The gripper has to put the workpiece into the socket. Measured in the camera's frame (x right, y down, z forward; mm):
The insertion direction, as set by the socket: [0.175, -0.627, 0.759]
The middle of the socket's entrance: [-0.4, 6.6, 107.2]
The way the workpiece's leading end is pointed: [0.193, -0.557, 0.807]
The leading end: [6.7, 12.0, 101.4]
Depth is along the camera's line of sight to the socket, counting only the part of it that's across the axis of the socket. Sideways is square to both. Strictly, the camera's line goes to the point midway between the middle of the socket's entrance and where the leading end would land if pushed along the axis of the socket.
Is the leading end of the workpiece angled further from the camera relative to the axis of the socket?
Yes
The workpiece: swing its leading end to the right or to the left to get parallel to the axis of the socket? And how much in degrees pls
2° left
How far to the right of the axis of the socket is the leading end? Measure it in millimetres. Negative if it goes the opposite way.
8.4
